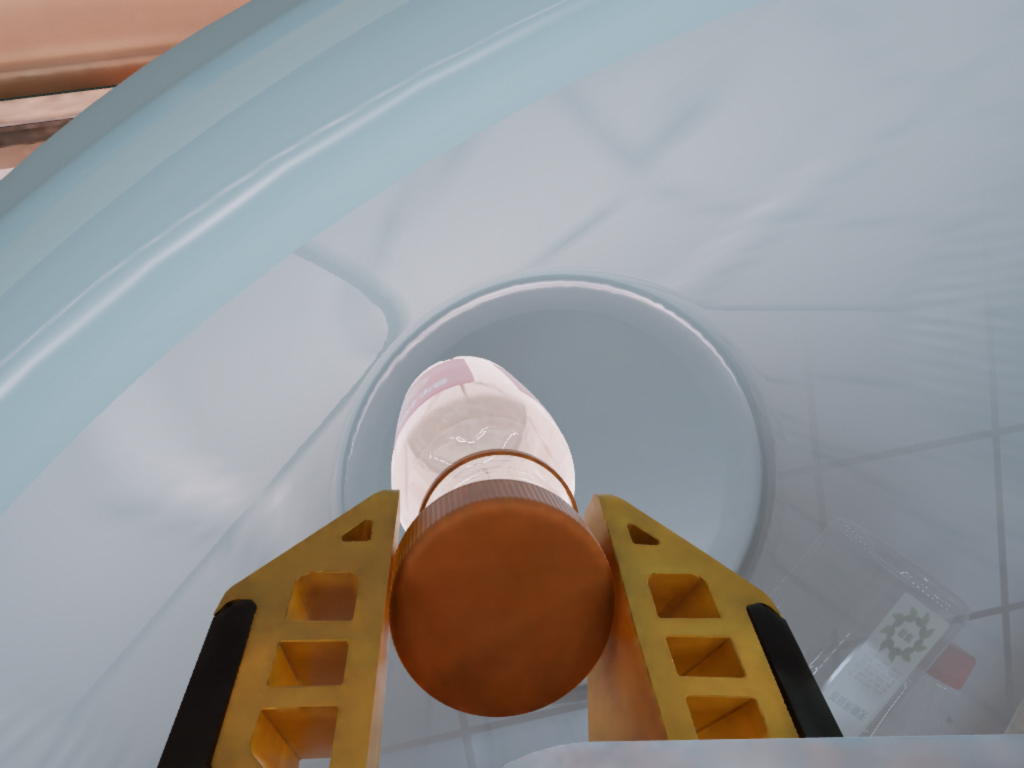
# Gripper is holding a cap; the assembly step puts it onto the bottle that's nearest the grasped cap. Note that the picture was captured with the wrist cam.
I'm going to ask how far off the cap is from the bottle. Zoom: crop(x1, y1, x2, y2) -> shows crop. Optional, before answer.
crop(280, 378, 670, 768)
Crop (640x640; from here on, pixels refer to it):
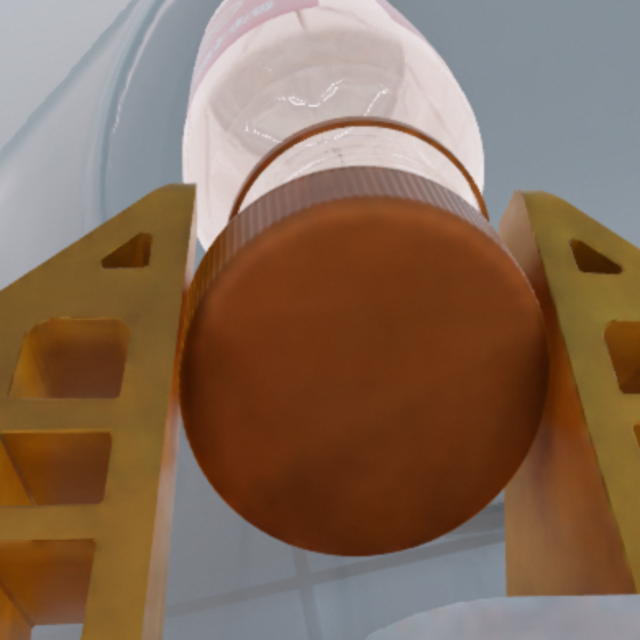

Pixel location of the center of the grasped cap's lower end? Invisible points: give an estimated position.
(356, 334)

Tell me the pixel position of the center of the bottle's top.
(369, 282)

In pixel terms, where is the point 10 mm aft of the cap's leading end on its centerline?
(366, 370)

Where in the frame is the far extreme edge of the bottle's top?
(400, 396)

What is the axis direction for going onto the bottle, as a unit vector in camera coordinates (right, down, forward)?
[-0.12, -0.14, 0.98]

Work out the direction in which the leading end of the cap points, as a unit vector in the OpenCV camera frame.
[-0.13, -0.11, 0.99]

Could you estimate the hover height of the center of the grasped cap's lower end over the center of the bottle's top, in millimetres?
25

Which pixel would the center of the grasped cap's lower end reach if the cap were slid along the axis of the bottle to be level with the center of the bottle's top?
(338, 260)

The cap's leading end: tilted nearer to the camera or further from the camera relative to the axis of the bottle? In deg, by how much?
1° further

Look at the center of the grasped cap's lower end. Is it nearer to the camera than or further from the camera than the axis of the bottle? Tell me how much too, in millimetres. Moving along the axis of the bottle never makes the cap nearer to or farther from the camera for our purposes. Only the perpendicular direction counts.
4 mm nearer

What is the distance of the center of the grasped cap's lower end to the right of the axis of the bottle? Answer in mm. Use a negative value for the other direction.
-3
